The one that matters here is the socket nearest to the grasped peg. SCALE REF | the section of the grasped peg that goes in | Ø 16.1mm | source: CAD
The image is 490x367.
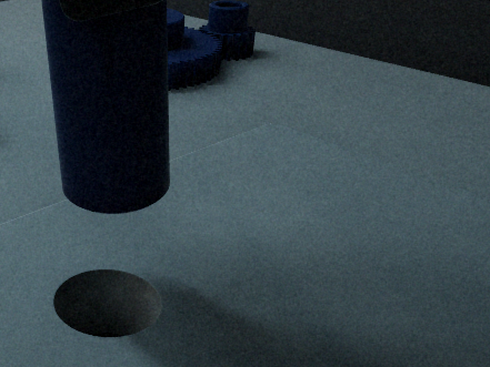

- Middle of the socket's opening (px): (107, 300)
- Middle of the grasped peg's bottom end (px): (115, 185)
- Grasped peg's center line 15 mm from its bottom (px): (109, 94)
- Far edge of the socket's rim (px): (108, 268)
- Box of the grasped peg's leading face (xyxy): [62, 158, 169, 216]
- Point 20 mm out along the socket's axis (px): (108, 188)

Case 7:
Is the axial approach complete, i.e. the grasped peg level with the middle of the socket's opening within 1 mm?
No
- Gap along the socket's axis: 1.89 cm
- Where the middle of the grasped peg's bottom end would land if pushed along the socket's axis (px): (114, 287)

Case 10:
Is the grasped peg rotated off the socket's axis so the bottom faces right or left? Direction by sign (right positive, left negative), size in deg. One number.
3.9

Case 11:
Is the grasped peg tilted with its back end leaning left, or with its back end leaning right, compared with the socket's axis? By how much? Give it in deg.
3.9° left

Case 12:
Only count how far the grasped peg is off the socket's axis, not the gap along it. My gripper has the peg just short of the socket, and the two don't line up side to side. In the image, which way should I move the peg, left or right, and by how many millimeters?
Left, 1.0 mm

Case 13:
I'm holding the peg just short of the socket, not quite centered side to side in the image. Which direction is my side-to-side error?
Rightward.

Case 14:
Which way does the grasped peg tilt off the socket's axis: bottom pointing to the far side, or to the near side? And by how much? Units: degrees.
4.3° to the far side

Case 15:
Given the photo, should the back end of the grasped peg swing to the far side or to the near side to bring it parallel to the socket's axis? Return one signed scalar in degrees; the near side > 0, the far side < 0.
-4.3

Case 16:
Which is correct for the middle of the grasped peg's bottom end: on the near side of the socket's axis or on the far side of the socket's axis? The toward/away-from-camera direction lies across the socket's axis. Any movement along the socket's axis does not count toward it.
Far side
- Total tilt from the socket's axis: 5.8°
